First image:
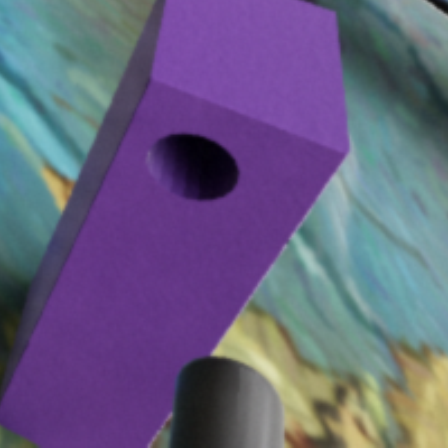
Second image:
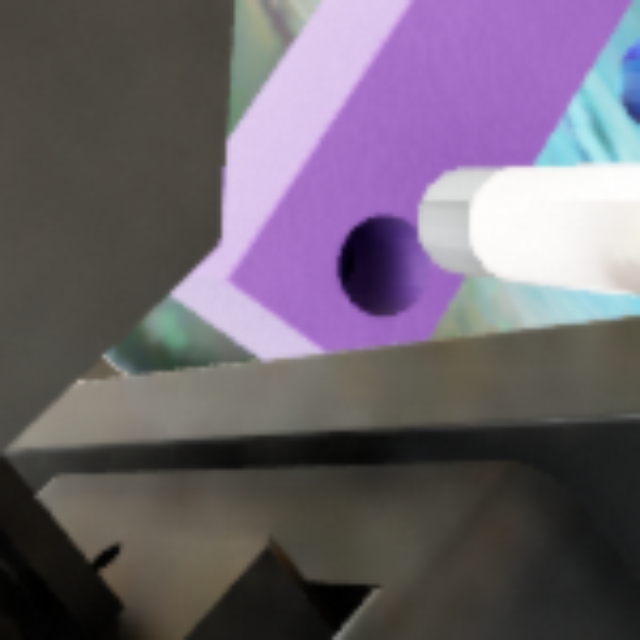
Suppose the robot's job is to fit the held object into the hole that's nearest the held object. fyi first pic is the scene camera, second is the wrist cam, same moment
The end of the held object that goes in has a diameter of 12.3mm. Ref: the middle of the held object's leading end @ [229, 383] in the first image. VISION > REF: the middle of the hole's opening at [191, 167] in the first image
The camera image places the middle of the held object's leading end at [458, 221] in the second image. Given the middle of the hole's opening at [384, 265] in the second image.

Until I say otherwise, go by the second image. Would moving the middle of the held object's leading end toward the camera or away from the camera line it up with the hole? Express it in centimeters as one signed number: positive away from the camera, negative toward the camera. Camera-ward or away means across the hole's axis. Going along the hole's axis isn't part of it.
0.55
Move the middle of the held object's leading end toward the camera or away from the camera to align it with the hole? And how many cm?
0.55 cm away
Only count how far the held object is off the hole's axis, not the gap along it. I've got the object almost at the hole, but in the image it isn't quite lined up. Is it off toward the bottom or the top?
top
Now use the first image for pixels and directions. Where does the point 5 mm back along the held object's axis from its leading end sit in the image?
[227, 419]
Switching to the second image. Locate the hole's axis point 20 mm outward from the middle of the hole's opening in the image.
[451, 269]
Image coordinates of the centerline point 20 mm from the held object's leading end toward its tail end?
[541, 225]
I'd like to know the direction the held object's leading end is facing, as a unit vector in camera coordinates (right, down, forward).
[-0.45, 0.10, 0.89]
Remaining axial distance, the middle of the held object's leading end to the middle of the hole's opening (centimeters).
3.25 cm
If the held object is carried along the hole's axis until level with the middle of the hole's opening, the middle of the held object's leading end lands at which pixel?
[347, 220]
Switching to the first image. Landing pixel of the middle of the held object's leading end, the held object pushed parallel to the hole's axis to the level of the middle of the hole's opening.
[238, 196]
